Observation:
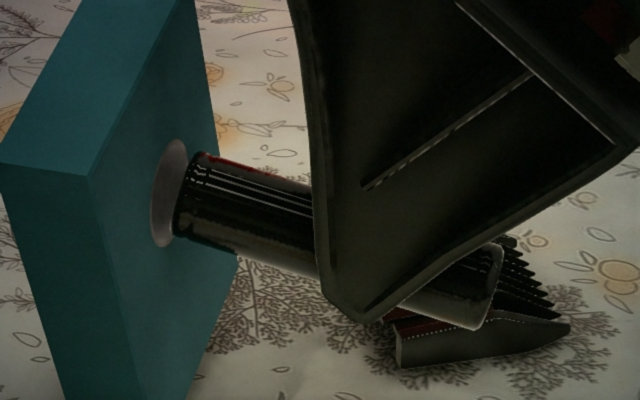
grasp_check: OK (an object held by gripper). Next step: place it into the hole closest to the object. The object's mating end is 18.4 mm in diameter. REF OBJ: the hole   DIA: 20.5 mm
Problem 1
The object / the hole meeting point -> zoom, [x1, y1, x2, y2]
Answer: [80, 40, 360, 320]
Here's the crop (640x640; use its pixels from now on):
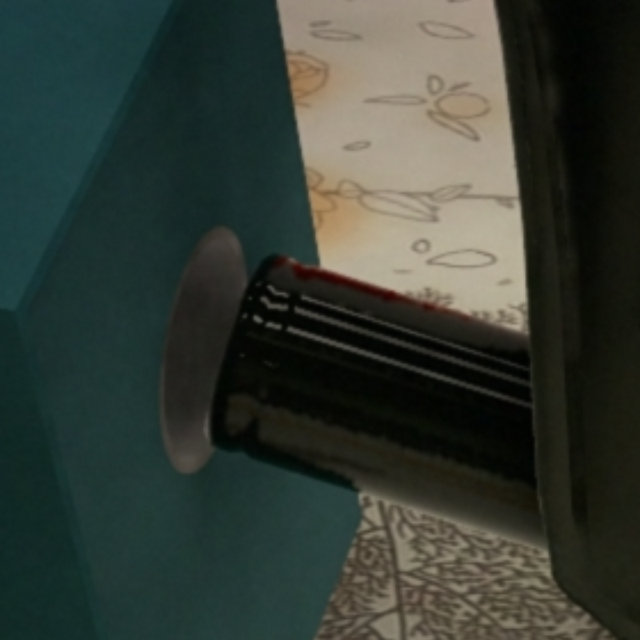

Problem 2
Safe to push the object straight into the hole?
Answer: No. Swing the object's back end 9° toward the top of the picture and 13° toward the viewer, pivoting on its leading end. Move the object 2 mm away from the viewer. Then guide it straight in.

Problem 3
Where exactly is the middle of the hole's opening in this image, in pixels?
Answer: [205, 350]

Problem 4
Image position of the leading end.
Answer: [233, 346]

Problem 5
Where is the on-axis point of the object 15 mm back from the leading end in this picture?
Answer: [391, 397]

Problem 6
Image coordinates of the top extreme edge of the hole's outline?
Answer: [222, 238]

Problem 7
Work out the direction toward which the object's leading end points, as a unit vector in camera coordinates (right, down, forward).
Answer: [-0.95, -0.30, 0.02]

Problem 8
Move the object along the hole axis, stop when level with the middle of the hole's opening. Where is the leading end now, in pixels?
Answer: [200, 341]

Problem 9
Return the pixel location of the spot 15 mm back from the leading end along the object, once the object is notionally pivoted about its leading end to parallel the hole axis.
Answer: [391, 371]
